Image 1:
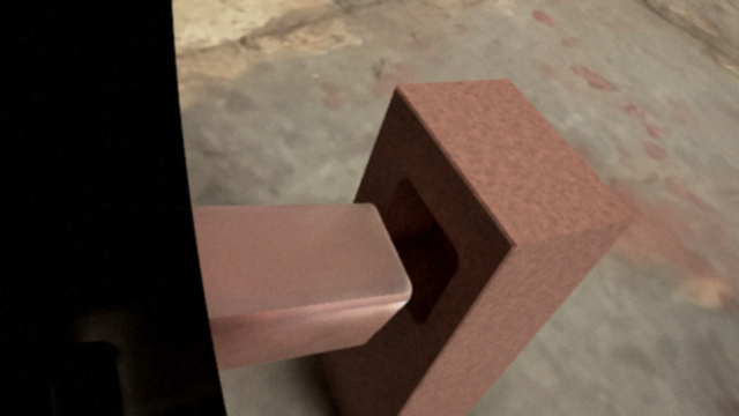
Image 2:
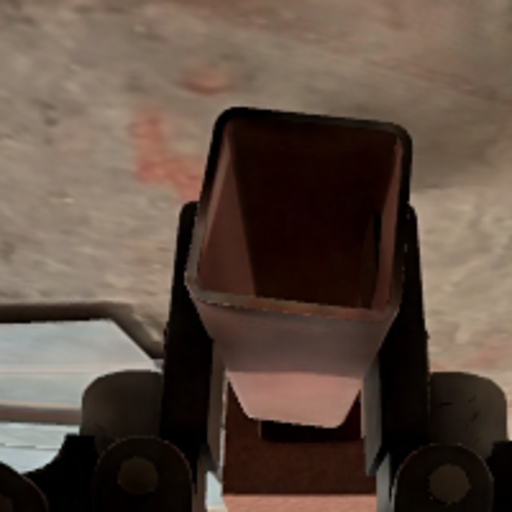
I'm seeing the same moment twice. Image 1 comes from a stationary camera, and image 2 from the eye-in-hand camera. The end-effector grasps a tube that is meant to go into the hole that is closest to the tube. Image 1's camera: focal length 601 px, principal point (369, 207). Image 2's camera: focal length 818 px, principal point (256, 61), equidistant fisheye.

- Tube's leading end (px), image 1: (365, 274)
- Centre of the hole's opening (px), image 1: (411, 252)
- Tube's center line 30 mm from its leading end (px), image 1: (239, 288)
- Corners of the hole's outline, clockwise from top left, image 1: (403, 171), (463, 259), (419, 331), (371, 246)
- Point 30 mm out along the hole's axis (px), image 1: (294, 277)
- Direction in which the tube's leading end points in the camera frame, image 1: [0.81, -0.02, 0.59]
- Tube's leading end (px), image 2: (299, 372)
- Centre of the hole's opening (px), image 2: (312, 390)
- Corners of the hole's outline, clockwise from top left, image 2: (260, 341), (363, 340), (366, 441), (256, 442)
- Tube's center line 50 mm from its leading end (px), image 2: (300, 324)
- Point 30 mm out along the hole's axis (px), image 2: (313, 348)
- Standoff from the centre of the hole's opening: 14 mm
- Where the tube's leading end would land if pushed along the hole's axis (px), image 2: (299, 391)
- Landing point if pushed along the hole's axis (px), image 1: (418, 262)

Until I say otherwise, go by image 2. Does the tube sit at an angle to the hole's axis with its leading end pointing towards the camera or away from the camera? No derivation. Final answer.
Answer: Away

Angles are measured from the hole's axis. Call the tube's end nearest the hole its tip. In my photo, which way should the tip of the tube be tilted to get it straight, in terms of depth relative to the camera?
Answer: Toward the camera

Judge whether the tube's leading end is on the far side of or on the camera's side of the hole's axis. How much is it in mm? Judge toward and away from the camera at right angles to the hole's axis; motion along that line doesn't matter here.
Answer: 0 mm

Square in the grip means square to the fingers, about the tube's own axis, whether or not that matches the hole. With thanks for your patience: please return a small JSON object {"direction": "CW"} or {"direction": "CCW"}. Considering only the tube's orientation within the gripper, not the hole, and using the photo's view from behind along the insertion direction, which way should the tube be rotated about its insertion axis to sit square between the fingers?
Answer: {"direction": "CCW"}

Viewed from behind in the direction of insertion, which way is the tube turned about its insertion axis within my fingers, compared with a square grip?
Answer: Clockwise

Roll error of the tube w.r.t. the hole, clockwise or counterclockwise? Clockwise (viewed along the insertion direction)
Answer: Clockwise

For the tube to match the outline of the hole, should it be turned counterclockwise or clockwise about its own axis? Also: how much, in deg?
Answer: Counterclockwise, 7°
